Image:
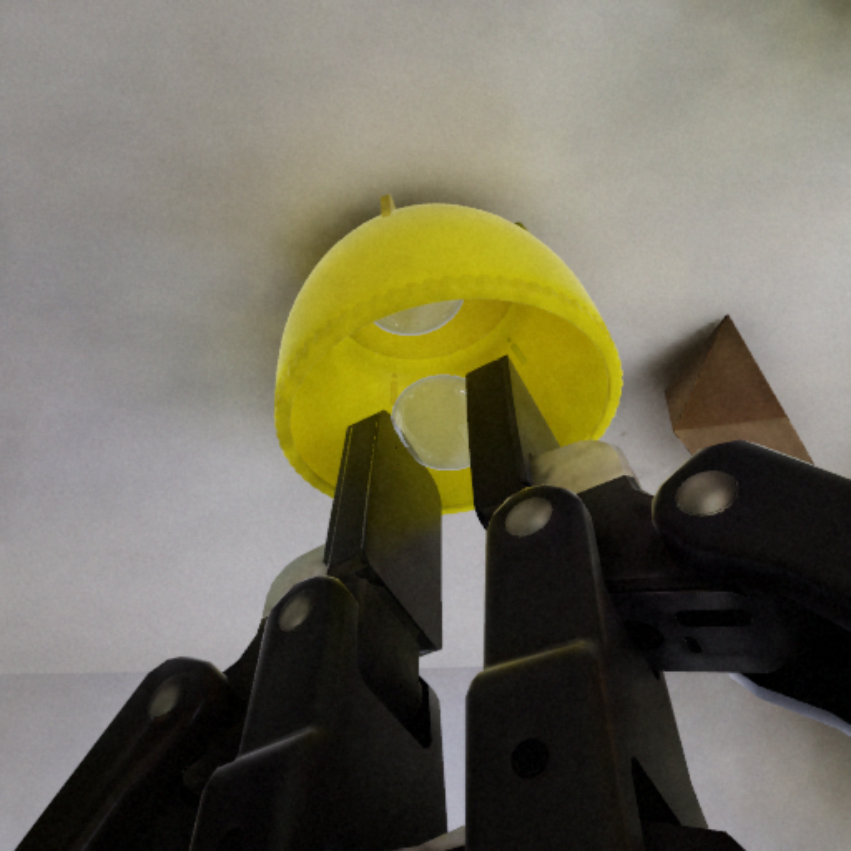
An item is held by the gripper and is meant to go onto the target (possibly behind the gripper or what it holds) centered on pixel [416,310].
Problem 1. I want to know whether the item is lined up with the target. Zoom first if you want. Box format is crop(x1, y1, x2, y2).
crop(350, 250, 610, 510)
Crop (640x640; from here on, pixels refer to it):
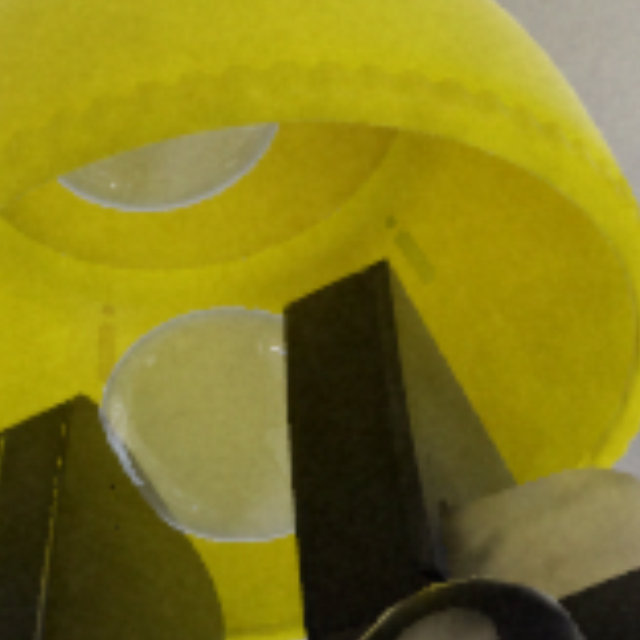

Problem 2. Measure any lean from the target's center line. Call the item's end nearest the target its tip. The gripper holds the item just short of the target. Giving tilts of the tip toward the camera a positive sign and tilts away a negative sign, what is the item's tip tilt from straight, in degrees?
-12°

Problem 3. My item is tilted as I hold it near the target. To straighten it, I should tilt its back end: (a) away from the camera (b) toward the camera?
a

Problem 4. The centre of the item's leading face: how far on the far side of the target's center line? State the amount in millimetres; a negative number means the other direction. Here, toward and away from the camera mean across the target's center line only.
8.4

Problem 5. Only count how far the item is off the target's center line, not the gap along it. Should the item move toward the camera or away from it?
toward

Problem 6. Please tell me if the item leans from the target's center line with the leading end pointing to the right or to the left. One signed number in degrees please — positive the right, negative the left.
3

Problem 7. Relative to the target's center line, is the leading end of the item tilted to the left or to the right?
Right
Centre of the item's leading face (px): (232, 406)
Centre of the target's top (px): (161, 148)
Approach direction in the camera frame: [-0.13, -0.76, 0.63]
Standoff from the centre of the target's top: 19.0 mm
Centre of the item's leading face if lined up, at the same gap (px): (196, 333)
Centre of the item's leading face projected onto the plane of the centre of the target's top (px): (196, 223)
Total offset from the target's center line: 8.6 mm
